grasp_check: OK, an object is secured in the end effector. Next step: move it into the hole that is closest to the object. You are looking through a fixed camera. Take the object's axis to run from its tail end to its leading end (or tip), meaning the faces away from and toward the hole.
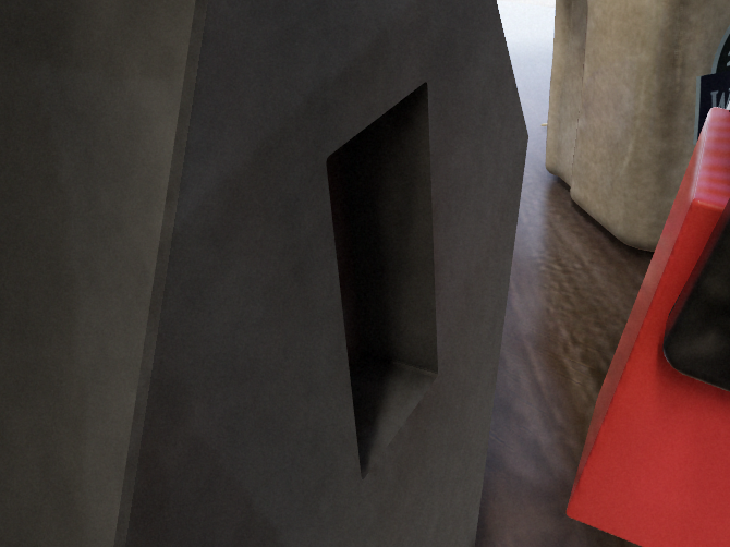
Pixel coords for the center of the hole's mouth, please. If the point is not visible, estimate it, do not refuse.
(393, 289)
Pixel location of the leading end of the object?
(633, 322)
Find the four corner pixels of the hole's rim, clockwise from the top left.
(325, 158), (427, 79), (438, 375), (361, 482)
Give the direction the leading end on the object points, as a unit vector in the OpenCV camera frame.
[-0.90, -0.31, 0.30]
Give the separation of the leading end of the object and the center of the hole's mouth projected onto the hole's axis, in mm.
38
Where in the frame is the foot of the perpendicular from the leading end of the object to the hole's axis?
(623, 345)
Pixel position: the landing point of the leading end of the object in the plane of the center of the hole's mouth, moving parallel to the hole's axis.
(406, 270)
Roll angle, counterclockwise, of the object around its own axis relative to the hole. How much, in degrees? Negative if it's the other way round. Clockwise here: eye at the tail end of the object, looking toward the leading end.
0
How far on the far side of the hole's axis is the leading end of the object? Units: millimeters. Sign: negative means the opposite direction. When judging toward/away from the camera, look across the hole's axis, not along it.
4
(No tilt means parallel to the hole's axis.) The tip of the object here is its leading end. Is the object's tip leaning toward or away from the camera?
It's leaning toward the camera.
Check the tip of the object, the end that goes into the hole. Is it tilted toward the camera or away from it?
Toward the camera
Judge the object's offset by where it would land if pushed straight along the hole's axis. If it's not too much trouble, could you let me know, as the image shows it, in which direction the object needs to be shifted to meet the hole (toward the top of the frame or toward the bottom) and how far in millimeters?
Toward the bottom of the frame, 4 mm
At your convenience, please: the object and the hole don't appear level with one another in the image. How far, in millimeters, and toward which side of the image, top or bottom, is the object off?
Toward the top, 4 mm
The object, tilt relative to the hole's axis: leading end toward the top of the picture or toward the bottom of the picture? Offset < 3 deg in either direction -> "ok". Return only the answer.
Up
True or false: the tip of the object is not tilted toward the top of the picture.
False
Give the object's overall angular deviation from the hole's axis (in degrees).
12
